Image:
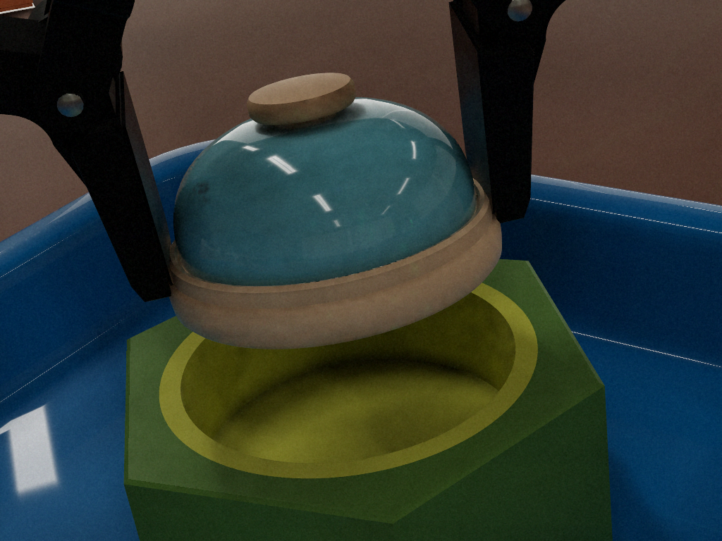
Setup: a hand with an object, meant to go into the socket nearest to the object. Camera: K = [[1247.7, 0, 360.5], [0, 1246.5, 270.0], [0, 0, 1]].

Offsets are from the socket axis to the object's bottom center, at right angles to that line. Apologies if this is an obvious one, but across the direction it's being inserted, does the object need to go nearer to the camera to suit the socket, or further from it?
further
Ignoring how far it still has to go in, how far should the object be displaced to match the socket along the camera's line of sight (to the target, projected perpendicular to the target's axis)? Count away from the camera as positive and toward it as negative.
+4.2 mm
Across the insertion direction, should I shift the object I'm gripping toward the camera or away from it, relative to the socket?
I should shift it away from the camera.
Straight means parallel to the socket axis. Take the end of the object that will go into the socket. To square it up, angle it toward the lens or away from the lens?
Away from the lens
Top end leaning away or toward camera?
away
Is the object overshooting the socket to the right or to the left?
right
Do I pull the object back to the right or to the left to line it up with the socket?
left
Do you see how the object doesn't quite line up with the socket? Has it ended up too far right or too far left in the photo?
It's ended up too far right.
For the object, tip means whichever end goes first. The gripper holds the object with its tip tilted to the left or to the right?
The tip is tilted to the right.
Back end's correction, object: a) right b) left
a
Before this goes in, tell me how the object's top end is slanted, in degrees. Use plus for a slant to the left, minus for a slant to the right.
+2°
